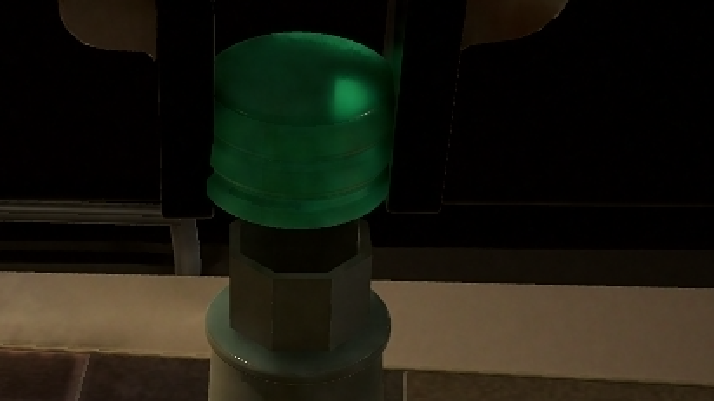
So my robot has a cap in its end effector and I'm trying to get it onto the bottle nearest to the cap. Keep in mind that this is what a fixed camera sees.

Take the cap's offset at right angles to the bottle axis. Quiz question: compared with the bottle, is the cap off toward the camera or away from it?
Away from it
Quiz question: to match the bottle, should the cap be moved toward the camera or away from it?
Toward it
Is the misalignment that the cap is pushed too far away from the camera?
Yes
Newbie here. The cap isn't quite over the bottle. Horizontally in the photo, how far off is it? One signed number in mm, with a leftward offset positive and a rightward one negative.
+1 mm
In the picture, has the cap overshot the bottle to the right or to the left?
It has overshot to the left.
